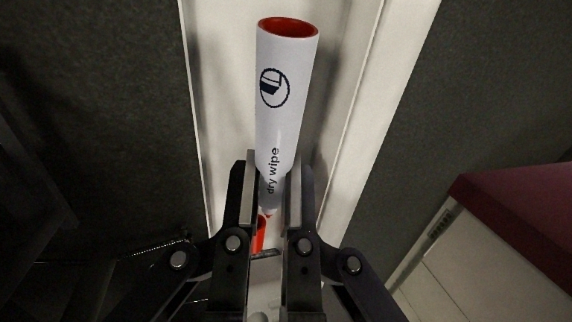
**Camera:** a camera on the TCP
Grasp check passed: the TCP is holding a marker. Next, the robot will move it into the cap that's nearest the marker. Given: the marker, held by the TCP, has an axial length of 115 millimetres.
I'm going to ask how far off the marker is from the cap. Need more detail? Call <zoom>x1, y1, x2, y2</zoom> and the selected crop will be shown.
<zoom>220, 150, 320, 250</zoom>
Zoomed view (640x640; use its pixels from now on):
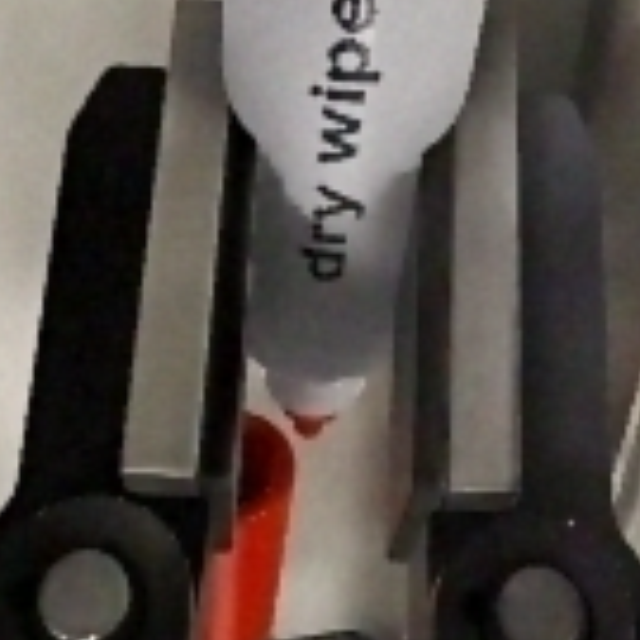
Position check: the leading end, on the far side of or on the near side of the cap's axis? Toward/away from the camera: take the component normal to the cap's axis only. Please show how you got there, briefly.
Leading end at (307, 435), cap at (222, 461)
Gap along the axis ≈ 7.1 mm
Pushed straight in, it lands at (304, 479)
Its miss has a component of 15.4 px to the near side
Scale that way ≈ 7.47 px/mm
Offset = 15.4 / 7.47 = 2.1 mm
=> near side
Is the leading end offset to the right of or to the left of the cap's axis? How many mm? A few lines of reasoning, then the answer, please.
Leading end at (307, 435), cap at (222, 461)
Gap along the axis ≈ 7.1 mm
Pushed straight in, it lands at (304, 479)
Its miss has a component of 82.1 px right
Scale that way ≈ 9.26 px/mm
Offset = 82.1 / 9.26 = 8.9 mm
=> 8.9 mm right
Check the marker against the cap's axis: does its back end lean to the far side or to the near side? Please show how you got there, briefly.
If it were straight, the marker would be seen about 41° from end-on
It's seen about 28° from end-on
Its back end leans 41 - 28 = 13° to the near side, so its leading end points to the far side
=> near side
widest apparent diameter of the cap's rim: 107 px
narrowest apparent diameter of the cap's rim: 85 px
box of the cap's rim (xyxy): [168, 420, 275, 505]
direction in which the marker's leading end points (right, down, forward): [-0.11, 0.67, 0.73]
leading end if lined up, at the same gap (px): (223, 417)
